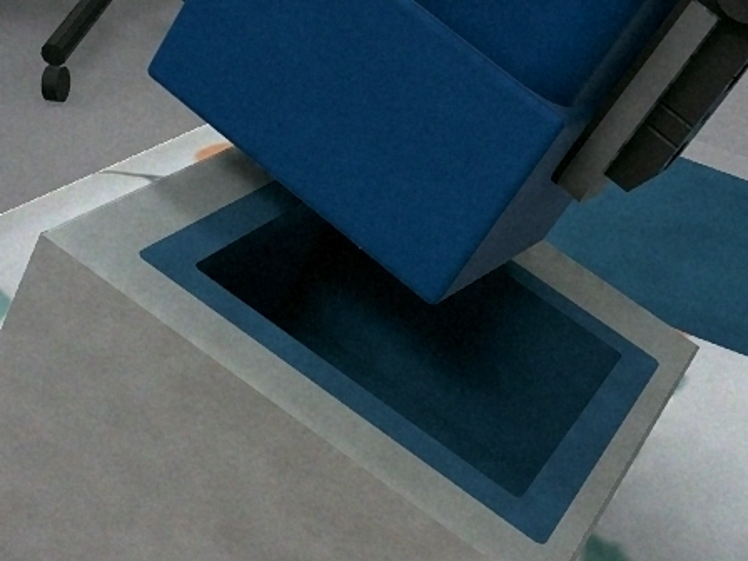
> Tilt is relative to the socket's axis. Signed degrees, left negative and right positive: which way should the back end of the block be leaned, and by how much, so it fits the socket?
-4.5°

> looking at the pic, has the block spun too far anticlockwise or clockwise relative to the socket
clockwise

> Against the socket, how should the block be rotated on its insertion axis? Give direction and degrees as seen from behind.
Anticlockwise 2.7°

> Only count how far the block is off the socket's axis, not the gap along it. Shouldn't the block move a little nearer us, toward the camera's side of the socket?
Yes

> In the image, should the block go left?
No

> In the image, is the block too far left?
Yes

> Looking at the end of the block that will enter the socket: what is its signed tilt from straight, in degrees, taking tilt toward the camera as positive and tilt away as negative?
5.3°

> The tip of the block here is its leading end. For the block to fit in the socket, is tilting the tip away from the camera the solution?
Yes
